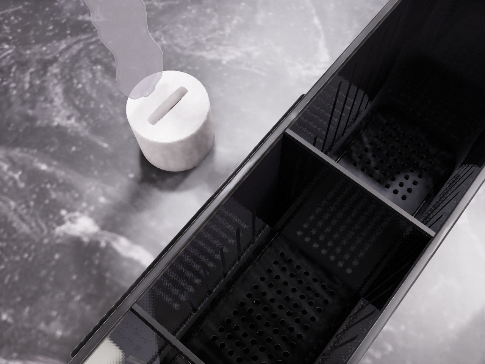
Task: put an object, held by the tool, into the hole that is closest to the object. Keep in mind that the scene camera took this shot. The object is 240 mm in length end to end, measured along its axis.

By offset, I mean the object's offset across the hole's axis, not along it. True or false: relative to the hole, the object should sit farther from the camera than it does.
False
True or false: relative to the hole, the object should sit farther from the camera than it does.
False
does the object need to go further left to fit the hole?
no
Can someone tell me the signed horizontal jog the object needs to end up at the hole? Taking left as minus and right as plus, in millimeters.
+6.8 mm
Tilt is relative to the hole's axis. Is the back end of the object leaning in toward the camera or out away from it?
away
